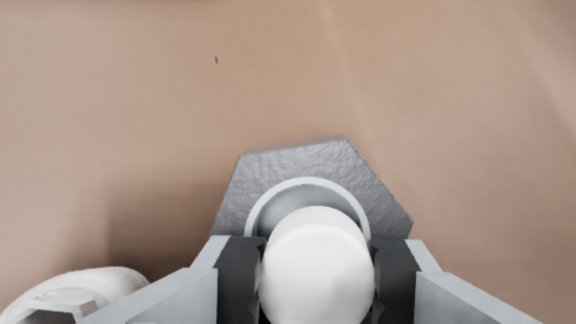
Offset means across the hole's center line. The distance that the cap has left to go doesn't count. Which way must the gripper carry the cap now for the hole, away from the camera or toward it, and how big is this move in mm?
Toward the camera, 4 mm.
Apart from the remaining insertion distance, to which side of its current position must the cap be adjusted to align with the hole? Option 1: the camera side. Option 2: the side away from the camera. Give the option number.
1
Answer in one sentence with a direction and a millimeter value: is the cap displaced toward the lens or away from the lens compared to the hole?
It is displaced 4 mm away from the lens.
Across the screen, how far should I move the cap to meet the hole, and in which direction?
3 mm to the left
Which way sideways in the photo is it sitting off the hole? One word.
right
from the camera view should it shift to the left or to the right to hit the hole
to the left
